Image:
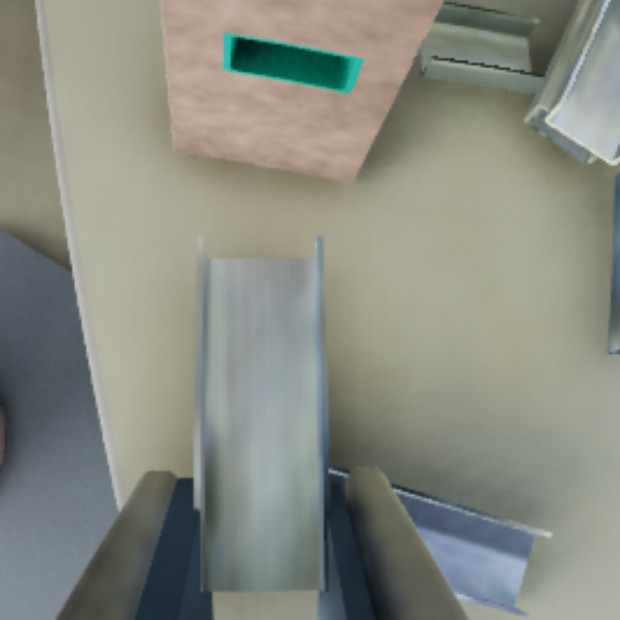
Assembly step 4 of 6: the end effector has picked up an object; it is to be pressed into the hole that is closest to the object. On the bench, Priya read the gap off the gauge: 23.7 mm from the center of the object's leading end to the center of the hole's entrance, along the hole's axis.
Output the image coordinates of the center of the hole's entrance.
[290, 63]

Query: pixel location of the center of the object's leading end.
[260, 248]

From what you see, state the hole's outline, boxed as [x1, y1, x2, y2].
[229, 36, 355, 91]

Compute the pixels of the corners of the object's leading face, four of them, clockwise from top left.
[197, 236], [323, 235], [318, 260], [202, 261]

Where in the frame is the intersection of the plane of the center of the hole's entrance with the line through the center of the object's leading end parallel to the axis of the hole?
[296, 63]

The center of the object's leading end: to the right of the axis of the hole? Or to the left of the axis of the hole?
Right

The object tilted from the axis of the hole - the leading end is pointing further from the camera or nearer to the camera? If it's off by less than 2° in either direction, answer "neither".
Further
